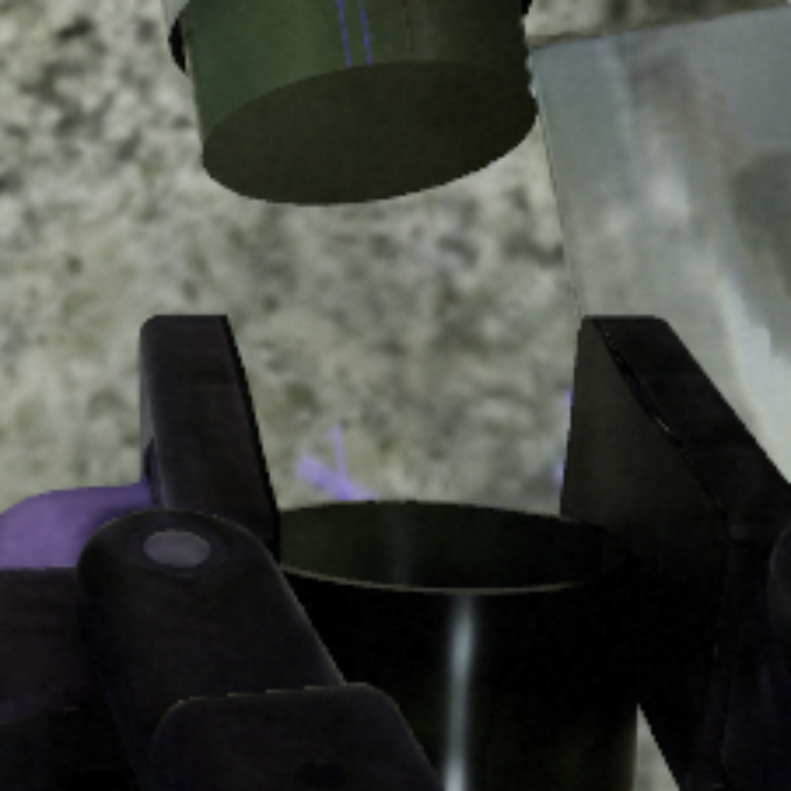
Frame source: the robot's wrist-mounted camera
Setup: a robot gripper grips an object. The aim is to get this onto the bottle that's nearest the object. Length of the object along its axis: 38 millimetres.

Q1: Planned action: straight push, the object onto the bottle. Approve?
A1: Not yet. Swing the object's back end 10.0° to the right and 25.7° nearer to the camera, pivoting on its leading end. Then push it straight on.
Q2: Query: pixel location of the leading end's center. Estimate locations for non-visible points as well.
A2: [429, 541]
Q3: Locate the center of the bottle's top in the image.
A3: [368, 138]
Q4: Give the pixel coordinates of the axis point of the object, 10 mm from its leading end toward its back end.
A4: [427, 672]
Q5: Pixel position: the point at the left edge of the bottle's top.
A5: [201, 165]
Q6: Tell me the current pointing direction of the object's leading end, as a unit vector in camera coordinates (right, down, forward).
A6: [0.01, -1.00, -0.07]
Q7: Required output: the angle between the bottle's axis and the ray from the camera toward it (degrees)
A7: 66.2
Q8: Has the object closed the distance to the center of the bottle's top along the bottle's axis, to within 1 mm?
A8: No
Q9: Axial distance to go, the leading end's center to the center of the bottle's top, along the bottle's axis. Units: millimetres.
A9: 33 mm
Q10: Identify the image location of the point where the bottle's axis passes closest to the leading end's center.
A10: [432, 540]
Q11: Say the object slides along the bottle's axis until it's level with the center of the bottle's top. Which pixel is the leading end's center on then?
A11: [365, 140]
